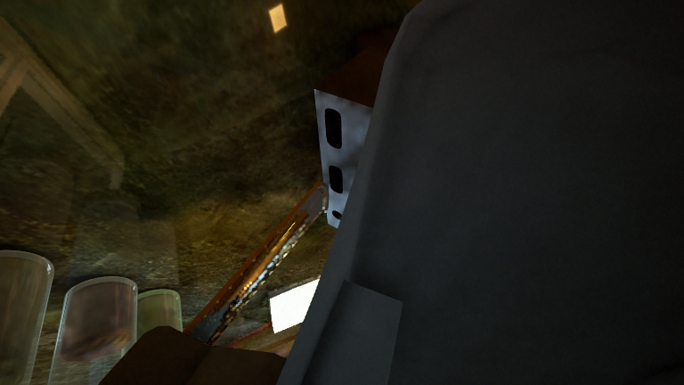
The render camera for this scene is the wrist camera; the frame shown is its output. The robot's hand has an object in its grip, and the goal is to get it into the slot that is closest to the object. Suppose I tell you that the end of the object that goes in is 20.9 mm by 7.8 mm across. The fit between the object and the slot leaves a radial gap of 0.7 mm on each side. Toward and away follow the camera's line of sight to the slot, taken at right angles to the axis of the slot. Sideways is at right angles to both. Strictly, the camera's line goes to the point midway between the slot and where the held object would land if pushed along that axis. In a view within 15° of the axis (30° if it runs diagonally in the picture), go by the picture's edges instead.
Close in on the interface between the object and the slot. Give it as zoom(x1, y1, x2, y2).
zoom(190, 140, 350, 300)
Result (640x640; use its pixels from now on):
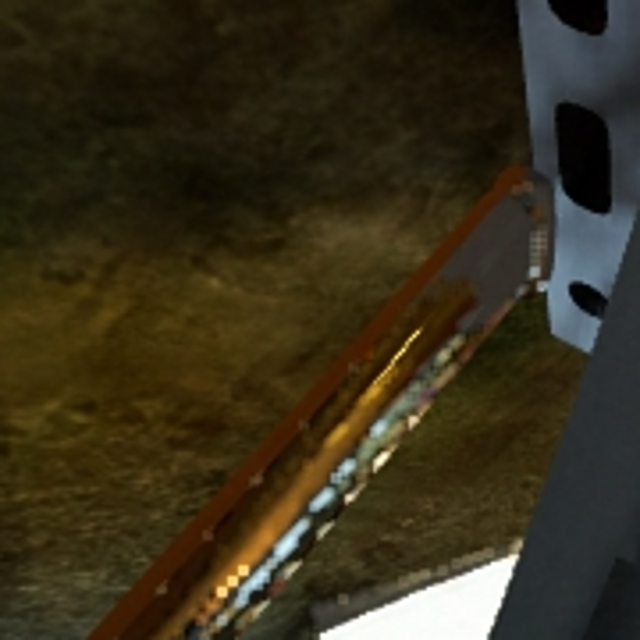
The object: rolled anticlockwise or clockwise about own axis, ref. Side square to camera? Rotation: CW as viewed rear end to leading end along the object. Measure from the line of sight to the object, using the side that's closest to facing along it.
anticlockwise
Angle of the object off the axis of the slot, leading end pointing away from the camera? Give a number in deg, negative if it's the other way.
13.6
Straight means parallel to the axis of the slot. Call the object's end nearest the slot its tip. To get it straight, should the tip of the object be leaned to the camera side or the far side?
Lean it 13.6° to the camera side.
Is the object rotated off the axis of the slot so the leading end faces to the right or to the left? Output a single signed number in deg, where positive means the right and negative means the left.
-0.2
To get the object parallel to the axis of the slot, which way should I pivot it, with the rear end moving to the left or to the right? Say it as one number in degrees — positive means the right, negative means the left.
-0.2
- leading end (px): [536, 217]
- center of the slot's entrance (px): [583, 160]
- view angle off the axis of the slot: 56.5°
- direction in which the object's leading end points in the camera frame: [0.43, -0.55, 0.72]
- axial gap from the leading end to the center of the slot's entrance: 12.5 mm
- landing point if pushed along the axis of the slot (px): [585, 160]
